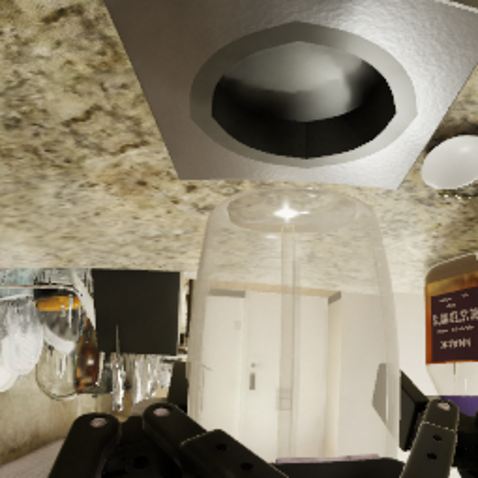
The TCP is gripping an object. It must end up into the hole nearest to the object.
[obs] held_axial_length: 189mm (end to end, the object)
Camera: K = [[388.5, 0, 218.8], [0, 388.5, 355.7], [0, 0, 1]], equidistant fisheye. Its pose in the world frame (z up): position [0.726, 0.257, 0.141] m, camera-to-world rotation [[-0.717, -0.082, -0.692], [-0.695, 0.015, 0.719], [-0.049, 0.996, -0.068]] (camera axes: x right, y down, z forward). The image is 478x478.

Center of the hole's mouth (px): (303, 110)
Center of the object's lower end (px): (292, 209)
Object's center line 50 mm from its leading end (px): (293, 333)
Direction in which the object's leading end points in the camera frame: [0.00, -1.00, -0.09]
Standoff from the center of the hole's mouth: 42 mm
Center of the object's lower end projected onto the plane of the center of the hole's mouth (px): (290, 128)
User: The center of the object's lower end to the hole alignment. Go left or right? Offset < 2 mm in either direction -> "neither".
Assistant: Right
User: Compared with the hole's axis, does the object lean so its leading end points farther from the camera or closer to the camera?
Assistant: Closer
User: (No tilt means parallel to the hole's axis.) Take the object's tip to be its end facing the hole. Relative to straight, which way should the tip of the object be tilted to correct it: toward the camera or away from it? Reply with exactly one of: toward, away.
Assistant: away
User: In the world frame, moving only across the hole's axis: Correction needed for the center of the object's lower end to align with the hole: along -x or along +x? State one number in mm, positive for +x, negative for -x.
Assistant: 7
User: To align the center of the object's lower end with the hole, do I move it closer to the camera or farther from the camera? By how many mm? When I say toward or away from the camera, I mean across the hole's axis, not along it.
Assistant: Closer, 13 mm
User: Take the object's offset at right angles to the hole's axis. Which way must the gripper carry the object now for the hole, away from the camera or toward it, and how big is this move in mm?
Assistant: Toward the camera, 13 mm.
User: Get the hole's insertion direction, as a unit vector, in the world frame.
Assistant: [0.00, 0.00, -1.00]
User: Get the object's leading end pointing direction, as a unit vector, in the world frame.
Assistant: [0.14, -0.08, -0.99]
